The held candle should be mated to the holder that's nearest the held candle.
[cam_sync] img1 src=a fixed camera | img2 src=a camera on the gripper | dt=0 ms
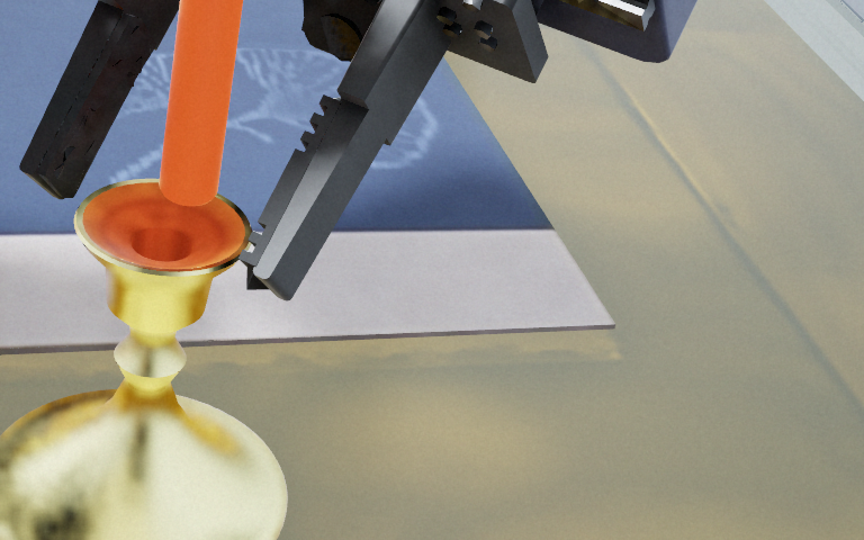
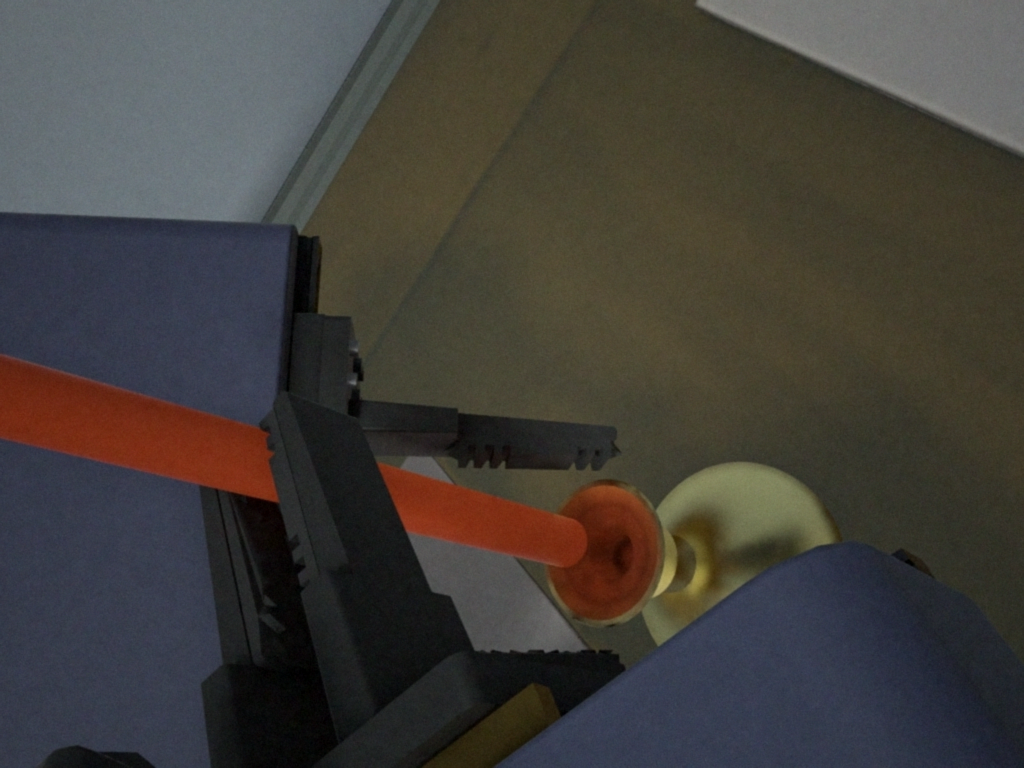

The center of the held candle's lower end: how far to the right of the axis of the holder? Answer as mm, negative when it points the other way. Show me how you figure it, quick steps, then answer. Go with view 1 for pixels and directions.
Leading end at [187, 191], holder at [164, 223]
Gap along the axis ≈ 6.2 mm
Pushed straight in, it lands at [184, 217]
Its miss has a component of 19.5 px to the right
Scale that way ≈ 5.08 px/mm
Offset = 19.5 / 5.08 = 3.8 mm
Answer: 3.8

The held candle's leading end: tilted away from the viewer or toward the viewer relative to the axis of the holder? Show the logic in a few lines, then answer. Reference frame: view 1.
Leading end at [187, 191]
30 mm back along its center line: [204, 60]
If it were straight, that would be at [203, 55]
The difference has a component of 4.3 px toward the viewer
At about 2.37 px/mm, that's 4.3 / 2.37 = 1.8 mm
Its tail end leans asin(1.8 / 30) = 3° that way, so its leading end points away from the viewer
Answer: Away

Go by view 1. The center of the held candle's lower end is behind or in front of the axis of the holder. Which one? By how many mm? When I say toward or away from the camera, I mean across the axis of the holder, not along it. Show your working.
View 1: leading end at [187, 191], holder at [164, 223]
View 2: leading end at [568, 543], holder at [599, 551]
Let g be the gap along the axis, d the offset away from view 1's camera, and s the offset to the right in view 1
s ≈ 3.8 mm
In view 1 it looks 6.8 mm out along the axis: 0.85 g + 0.53 d = 6.8
In view 2 it looks -0.7 mm across the axis (down is positive): 0.69 d - 0.73 s = -0.7
Solving: g = 6.1 mm, d = 3.0 mm
Answer: 3.0 mm behind
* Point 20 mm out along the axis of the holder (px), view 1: [174, 135]
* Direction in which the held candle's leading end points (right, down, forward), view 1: [-0.18, 0.79, 0.58]
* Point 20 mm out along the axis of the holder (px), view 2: [548, 542]
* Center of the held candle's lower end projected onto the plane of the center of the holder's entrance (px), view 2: [584, 546]

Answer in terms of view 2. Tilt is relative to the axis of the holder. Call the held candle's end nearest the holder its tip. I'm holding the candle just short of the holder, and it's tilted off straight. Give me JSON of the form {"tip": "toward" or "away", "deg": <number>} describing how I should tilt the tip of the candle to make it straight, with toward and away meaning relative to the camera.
{"tip": "toward", "deg": 2}

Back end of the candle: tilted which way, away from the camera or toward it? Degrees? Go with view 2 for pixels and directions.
Toward the camera, 2°
